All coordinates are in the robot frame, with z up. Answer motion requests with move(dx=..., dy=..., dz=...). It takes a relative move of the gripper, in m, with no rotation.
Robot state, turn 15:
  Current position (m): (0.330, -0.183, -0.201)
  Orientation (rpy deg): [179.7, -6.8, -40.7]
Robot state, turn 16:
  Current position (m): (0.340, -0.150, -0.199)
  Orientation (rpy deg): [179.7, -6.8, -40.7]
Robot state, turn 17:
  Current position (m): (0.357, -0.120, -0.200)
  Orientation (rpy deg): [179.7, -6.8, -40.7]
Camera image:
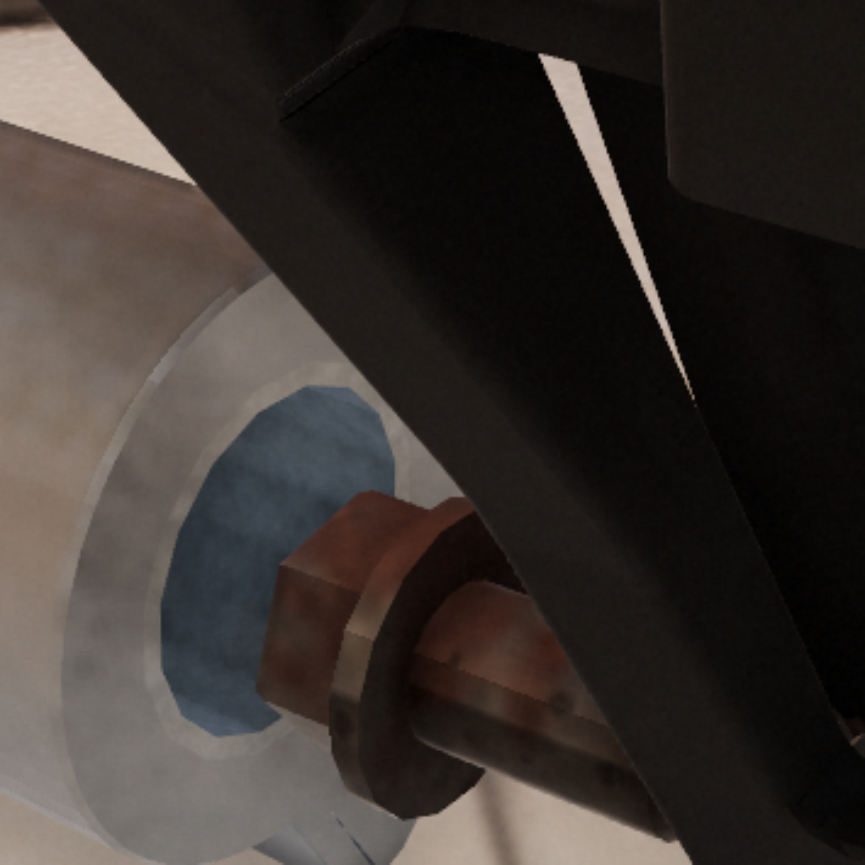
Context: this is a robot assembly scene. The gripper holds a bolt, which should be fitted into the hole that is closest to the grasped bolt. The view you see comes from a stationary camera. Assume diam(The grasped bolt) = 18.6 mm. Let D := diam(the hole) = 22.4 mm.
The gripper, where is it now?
(0.357, -0.120, -0.200)
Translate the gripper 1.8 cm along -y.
move(dx=0.000, dy=-0.018, dz=0.000)
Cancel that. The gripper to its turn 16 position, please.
move(dx=-0.017, dy=-0.030, dz=0.001)
